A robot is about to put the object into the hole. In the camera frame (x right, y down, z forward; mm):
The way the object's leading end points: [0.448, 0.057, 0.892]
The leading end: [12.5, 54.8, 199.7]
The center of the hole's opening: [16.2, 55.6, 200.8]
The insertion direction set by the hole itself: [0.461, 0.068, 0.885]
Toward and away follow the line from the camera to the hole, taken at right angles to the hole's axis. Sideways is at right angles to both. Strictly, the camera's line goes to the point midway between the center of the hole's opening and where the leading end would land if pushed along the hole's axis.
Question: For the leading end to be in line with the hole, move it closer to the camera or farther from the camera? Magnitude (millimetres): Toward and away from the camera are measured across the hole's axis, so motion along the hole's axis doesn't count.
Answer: 2.2 mm closer
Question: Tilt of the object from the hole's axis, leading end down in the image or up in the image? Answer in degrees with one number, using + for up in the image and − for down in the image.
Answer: 0.9
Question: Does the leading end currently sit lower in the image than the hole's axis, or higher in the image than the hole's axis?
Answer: Higher
